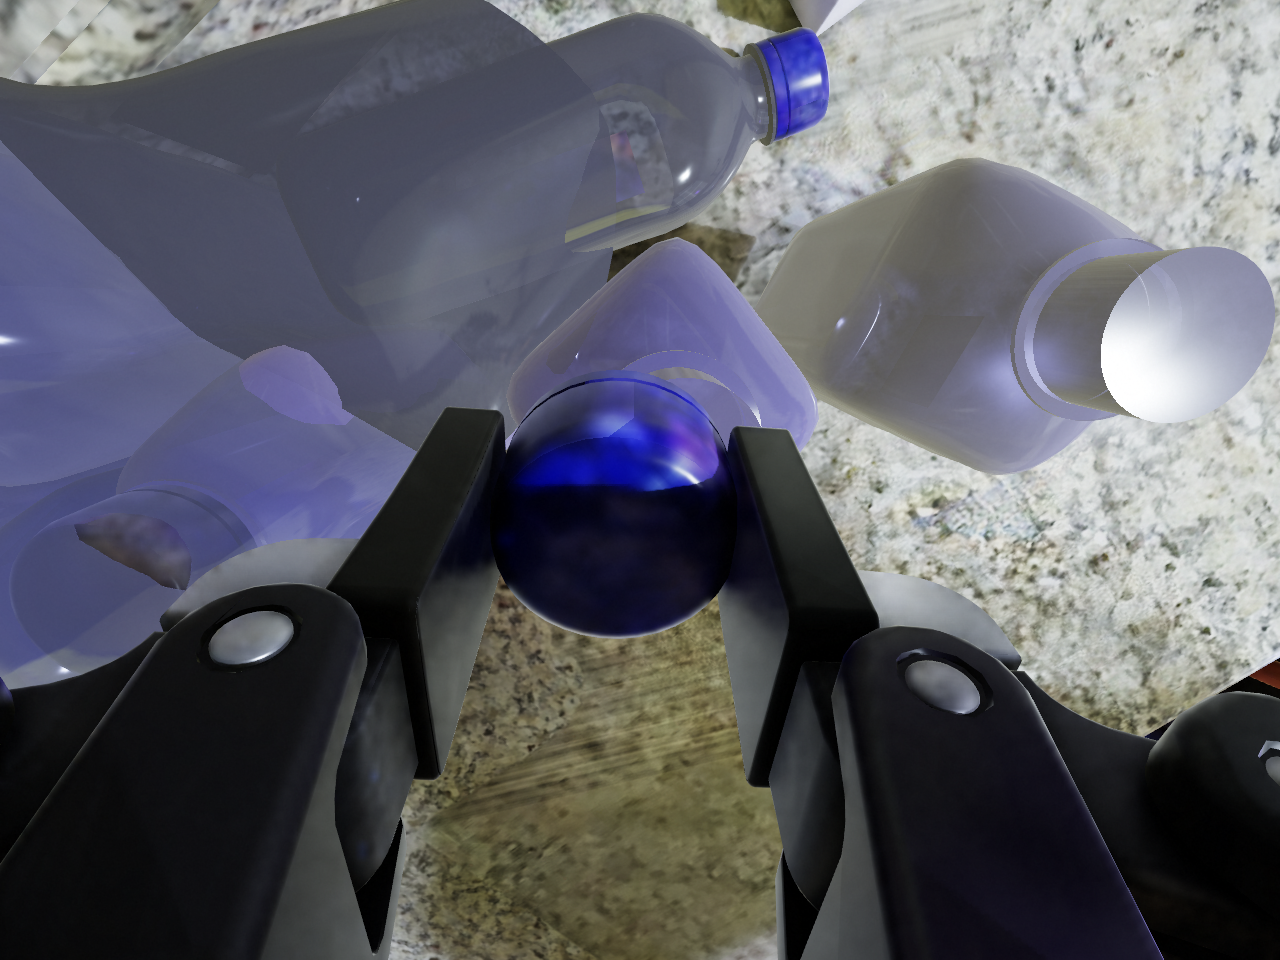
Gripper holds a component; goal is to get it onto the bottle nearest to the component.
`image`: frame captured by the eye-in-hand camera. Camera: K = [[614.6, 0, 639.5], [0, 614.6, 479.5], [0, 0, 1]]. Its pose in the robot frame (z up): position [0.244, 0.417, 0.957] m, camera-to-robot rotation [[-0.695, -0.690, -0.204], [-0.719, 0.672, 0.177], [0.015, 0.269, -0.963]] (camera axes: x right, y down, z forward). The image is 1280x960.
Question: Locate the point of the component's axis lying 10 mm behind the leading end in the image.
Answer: (616, 510)
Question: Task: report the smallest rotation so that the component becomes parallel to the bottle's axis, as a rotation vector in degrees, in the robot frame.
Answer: [10, 9, 0]
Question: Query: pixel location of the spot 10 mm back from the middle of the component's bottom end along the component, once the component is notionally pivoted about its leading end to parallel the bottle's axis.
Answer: (616, 493)
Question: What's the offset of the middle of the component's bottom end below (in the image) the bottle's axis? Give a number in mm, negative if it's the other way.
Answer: -0.5
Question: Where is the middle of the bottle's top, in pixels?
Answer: (684, 461)
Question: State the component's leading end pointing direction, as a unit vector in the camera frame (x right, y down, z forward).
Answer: [-0.01, -0.49, 0.87]
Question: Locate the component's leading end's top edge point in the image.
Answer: (616, 368)
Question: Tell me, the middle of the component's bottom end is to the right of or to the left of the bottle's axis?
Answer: left
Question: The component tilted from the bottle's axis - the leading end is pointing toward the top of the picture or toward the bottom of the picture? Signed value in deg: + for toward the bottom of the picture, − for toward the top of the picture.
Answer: -14
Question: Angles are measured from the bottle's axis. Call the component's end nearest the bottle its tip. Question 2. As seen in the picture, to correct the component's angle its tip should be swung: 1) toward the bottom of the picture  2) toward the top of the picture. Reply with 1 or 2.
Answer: 1
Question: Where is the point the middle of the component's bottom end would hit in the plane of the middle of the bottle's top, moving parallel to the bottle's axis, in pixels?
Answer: (619, 458)
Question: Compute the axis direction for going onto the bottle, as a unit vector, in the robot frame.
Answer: [0.00, 0.00, -1.00]
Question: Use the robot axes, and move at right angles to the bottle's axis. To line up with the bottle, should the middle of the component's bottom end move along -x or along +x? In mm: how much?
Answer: 7.4 mm -x
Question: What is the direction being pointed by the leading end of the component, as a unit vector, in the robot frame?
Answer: [0.16, -0.17, -0.97]
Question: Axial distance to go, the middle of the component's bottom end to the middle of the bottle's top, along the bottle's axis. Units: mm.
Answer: Can't tell exactly when looking along the axis: about 0 to 11 mm. A side view would settle it.
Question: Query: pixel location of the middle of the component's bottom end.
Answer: (618, 473)
